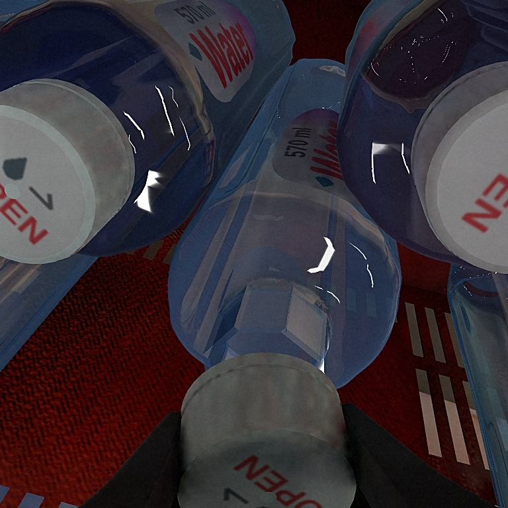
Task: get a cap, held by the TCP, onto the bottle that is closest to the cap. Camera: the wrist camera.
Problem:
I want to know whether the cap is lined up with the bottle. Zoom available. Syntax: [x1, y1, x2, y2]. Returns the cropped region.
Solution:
[150, 238, 420, 508]
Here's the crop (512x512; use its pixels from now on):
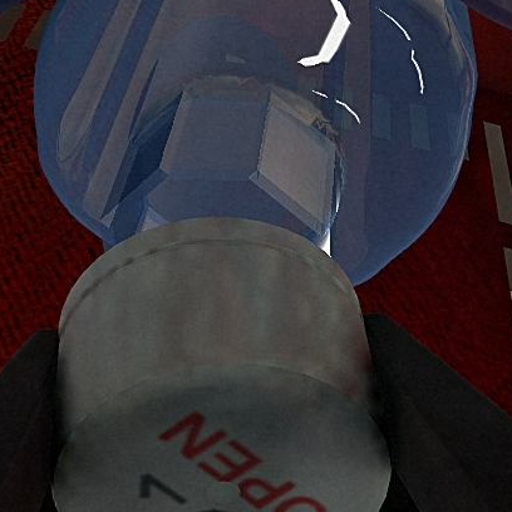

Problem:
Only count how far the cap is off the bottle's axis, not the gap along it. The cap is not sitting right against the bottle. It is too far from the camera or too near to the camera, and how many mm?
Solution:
Too far from the camera, by 5 mm.

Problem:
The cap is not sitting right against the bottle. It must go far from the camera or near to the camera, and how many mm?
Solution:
Near to the camera, by 5 mm.

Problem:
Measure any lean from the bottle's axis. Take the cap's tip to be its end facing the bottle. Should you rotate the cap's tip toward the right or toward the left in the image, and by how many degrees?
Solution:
Toward the right, 12°

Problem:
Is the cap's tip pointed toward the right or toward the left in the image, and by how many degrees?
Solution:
Toward the left, 12°

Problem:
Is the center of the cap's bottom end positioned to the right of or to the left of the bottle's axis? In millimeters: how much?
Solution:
Right, 1 mm

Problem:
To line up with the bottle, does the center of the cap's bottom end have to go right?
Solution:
No

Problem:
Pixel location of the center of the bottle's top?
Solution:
(215, 262)

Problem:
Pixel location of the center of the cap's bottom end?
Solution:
(210, 333)

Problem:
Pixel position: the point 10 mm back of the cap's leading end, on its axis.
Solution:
(216, 408)

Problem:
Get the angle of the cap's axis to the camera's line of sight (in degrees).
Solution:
45°

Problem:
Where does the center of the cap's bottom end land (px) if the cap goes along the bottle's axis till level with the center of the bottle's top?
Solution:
(217, 296)

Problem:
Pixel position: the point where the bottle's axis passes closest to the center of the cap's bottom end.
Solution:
(208, 299)

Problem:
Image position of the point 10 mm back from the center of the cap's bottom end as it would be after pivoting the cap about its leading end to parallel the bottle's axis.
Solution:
(196, 407)
